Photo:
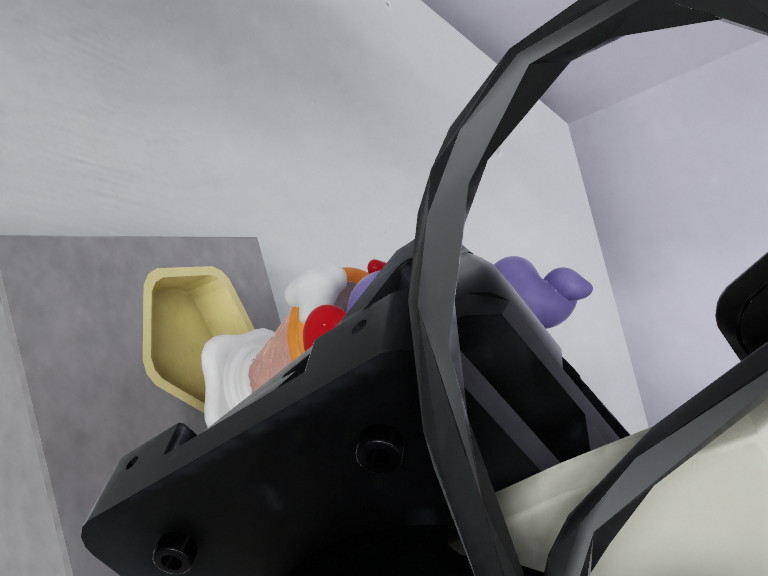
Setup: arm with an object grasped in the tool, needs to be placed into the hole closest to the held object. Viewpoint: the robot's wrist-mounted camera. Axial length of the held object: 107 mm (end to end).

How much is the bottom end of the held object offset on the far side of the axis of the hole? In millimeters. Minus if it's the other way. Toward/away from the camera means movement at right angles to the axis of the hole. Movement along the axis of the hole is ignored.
3.0

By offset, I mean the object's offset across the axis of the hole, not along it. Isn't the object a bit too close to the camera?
No

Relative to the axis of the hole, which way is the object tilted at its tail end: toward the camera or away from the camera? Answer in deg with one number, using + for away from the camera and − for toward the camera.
-4

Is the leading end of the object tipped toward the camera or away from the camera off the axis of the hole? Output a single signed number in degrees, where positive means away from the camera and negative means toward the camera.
4

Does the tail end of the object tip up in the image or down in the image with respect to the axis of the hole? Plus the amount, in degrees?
Up, 5 degrees

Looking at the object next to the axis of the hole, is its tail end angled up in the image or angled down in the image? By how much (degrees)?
Up, 5 degrees
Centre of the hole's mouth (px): (203, 337)
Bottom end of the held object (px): (253, 394)
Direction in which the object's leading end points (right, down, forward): [-0.74, 0.38, 0.56]
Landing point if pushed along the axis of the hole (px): (232, 401)
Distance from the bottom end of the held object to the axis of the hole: 21.5 mm
